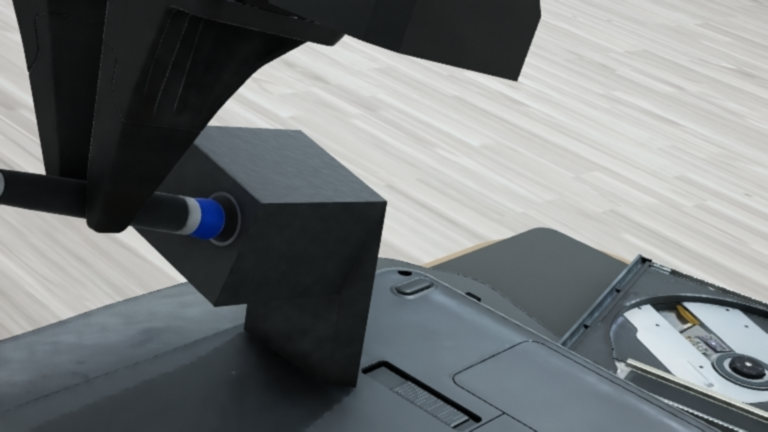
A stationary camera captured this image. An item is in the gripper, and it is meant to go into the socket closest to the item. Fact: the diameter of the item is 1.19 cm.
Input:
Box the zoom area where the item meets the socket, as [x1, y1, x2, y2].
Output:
[140, 150, 330, 340]
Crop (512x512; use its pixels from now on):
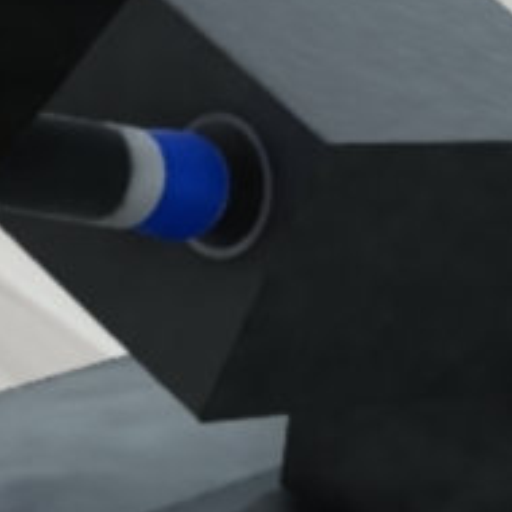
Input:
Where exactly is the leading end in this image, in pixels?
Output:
(194, 188)
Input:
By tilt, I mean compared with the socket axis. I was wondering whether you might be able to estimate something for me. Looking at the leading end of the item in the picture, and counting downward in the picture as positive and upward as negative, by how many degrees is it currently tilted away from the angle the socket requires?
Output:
+7°
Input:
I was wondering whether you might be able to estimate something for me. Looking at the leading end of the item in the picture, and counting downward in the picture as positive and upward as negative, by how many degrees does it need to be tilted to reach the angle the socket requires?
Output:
-7°
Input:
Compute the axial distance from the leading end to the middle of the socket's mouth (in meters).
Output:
0.0044 m
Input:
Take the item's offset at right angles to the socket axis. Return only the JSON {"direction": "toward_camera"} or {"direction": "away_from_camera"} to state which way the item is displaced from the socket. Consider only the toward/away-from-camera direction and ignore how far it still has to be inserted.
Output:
{"direction": "toward_camera"}
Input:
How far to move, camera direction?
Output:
0.8 mm away from the camera.
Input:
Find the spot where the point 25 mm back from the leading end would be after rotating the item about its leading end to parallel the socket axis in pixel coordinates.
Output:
(22, 193)
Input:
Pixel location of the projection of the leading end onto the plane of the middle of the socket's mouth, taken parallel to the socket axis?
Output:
(223, 187)
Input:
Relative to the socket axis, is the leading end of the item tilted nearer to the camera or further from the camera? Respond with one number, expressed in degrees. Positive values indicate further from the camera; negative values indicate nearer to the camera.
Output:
6
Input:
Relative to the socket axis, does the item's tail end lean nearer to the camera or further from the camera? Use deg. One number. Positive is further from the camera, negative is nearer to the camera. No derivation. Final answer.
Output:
-6
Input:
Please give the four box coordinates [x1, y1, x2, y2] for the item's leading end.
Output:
[154, 137, 235, 240]
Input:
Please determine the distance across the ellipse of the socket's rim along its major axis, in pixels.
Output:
128 px
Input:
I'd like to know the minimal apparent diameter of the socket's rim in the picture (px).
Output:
92 px
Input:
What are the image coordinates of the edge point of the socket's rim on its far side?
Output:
(172, 186)
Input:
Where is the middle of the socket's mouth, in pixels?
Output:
(218, 185)
